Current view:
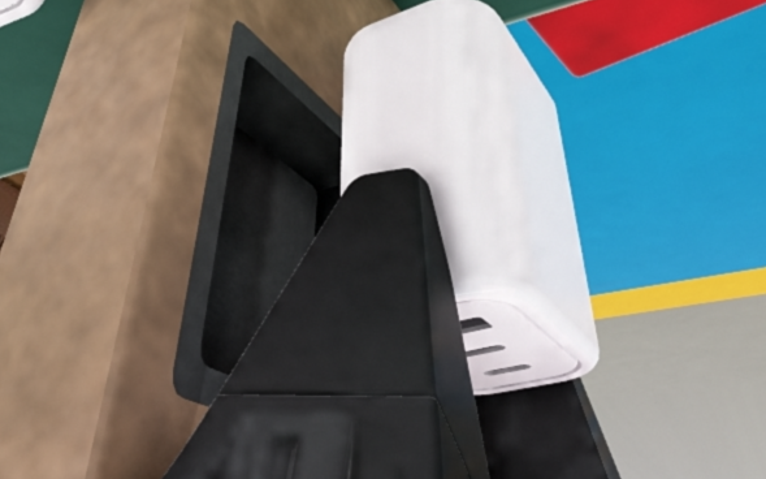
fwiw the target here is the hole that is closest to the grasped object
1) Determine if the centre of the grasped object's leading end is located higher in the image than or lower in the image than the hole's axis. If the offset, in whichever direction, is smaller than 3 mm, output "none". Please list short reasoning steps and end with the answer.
Leading end at x=389, y=222, hole at x=310, y=244
Gap along the axis ≈ 15.2 mm
Pushed straight in, it lands at x=316, y=240
Its miss has a component of 2.7 px toward the top of the picture
Scale that way ≈ 5.54 px/mm
Offset = 2.7 / 5.54 = 0.5 mm
Answer: none
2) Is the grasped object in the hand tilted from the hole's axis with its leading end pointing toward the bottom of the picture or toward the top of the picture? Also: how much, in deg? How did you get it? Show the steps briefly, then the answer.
Leading end at x=389, y=222
20 mm back along its center line: x=493, y=193
If it were straight, that would be at x=494, y=197
The difference has a component of 4.2 px toward the top of the picture
At about 6.08 px/mm, that's 4.2 / 6.08 = 0.7 mm
Its rear end leans asin(0.7 / 20) = 2° that way, so its leading end points toward the bottom of the picture
Answer: Down, 2°
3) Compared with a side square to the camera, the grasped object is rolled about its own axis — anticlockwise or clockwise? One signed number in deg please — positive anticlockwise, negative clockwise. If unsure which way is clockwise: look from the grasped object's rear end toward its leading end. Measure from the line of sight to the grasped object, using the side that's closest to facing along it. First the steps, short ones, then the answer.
Across its leading end, its midline runs from x=387, y=105 to x=391, y=370
Square to the camera, that would run from x=350, y=83 to x=429, y=368
So it's rolled about 31° clockwise
Answer: -31
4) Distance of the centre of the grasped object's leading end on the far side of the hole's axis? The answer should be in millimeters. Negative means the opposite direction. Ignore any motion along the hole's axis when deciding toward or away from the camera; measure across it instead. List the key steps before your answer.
Leading end at x=389, y=222, hole at x=310, y=244
Gap along the axis ≈ 15.2 mm
Pushed straight in, it lands at x=316, y=240
Its miss has a component of 6.7 px further from the camera
Scale that way ≈ 2.91 px/mm
Offset = 6.7 / 2.91 = 2.3 mm
Answer: 2.3
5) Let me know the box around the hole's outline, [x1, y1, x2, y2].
[198, 51, 378, 433]
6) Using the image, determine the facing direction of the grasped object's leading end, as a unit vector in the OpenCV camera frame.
[-0.88, 0.30, 0.37]
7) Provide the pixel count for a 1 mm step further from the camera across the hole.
3.0
